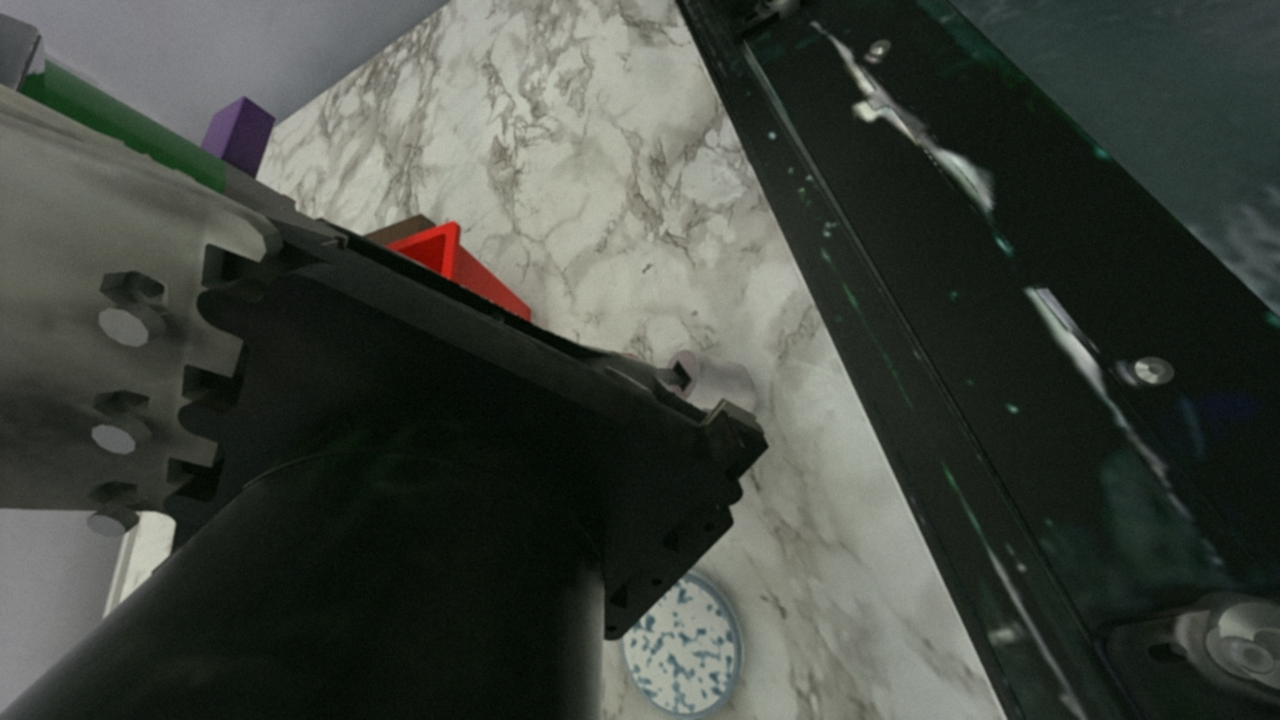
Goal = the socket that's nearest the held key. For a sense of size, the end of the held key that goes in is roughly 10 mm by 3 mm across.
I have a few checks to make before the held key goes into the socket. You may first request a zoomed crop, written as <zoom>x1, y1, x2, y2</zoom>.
<zoom>600, 320, 700, 420</zoom>
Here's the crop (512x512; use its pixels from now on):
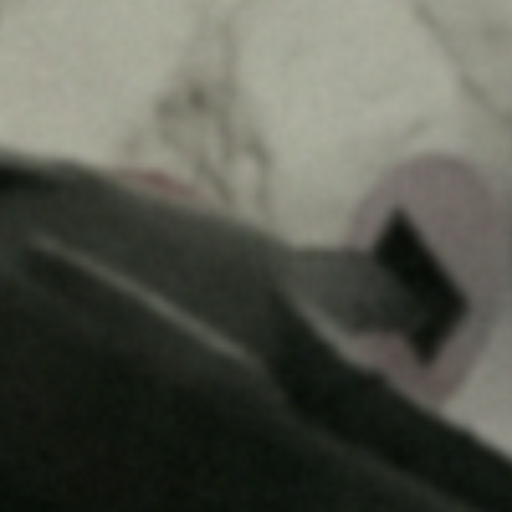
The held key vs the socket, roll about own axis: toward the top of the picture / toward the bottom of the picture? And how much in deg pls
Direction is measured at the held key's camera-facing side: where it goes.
1° down
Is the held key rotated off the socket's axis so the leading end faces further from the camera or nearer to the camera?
Further
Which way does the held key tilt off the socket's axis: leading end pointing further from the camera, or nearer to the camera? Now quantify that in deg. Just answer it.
22° further
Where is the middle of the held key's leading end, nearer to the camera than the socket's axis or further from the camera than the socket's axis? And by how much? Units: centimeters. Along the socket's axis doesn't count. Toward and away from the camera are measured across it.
0.02 cm further
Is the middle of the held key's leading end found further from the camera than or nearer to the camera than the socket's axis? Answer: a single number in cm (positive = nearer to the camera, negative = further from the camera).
-0.02
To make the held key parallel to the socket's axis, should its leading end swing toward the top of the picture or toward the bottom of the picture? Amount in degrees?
7° down
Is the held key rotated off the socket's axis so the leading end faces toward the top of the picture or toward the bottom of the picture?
Up
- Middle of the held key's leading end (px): [397, 290]
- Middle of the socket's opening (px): [412, 285]
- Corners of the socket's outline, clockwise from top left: [400, 214], [462, 301], [424, 358], [365, 269]
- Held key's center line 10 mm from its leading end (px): [343, 290]
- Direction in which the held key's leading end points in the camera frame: [0.59, 0.03, 0.81]
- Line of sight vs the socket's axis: 51°
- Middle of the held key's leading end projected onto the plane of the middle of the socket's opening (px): [409, 292]
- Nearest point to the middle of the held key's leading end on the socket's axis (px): [400, 282]
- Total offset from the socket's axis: 0.08 cm
